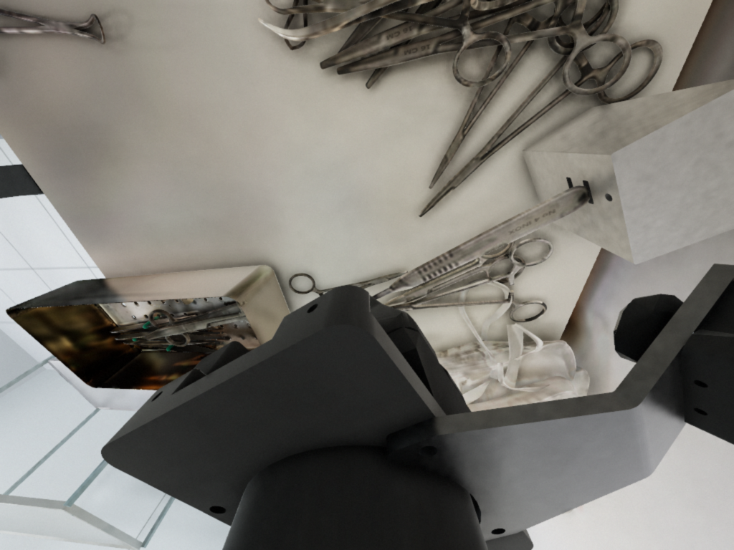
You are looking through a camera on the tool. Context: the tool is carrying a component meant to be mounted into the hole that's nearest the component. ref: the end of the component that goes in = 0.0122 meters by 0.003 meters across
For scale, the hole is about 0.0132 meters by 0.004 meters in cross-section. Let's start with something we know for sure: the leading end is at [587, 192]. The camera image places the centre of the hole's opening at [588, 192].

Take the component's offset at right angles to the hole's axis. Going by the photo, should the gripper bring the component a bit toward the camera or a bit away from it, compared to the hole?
A bit away from the camera, 2.3 mm.

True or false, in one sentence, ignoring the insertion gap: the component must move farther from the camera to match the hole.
True, it must move farther from the camera.

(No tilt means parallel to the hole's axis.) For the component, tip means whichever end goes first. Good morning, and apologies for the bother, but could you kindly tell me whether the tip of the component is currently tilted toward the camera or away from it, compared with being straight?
Away

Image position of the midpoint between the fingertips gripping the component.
[362, 302]

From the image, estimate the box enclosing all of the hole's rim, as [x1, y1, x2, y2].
[582, 180, 594, 204]

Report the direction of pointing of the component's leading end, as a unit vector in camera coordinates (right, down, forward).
[0.85, -0.45, -0.29]

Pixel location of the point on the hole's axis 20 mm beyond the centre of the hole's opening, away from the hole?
[543, 214]

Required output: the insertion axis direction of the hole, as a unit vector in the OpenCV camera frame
[0.81, -0.44, -0.37]

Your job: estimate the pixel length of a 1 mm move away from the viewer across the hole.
1.2

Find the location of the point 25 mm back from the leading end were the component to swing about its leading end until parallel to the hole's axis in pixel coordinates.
[531, 219]

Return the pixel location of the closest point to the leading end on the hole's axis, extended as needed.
[585, 193]

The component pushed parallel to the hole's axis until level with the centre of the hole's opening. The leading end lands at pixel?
[590, 191]

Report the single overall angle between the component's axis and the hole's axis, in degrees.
5
